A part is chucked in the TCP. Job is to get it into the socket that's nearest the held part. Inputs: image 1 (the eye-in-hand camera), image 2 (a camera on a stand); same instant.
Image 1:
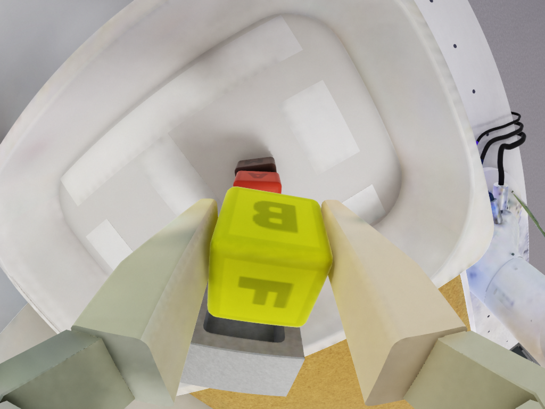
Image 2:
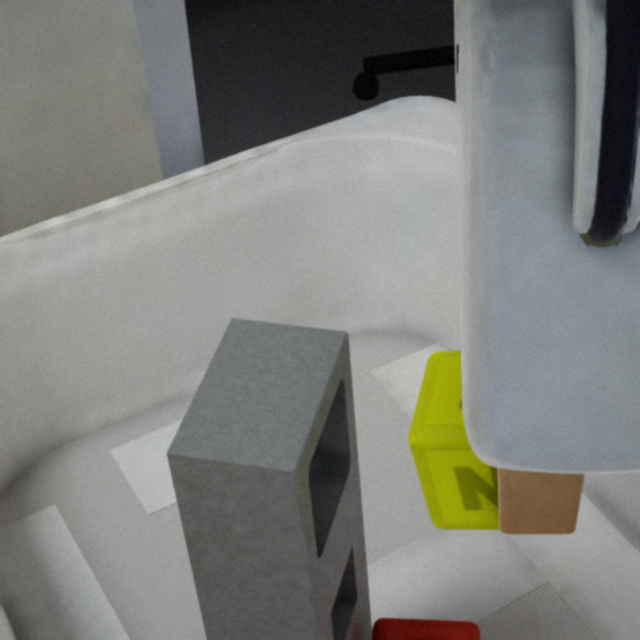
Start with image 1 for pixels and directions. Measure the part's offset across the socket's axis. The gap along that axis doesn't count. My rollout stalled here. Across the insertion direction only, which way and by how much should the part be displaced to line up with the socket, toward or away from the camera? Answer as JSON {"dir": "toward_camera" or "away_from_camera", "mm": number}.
{"dir": "away_from_camera", "mm": 17}
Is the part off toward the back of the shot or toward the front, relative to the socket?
Toward the front
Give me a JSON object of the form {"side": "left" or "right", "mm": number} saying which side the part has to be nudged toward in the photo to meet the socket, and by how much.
{"side": "left", "mm": 3}
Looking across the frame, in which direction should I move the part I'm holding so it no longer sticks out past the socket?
To the left.
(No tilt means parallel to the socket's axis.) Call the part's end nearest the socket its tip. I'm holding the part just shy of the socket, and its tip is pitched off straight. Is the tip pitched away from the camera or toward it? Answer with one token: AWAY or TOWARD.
AWAY
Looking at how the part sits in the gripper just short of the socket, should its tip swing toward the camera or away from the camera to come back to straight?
Its tip should swing 10.6° toward the camera.
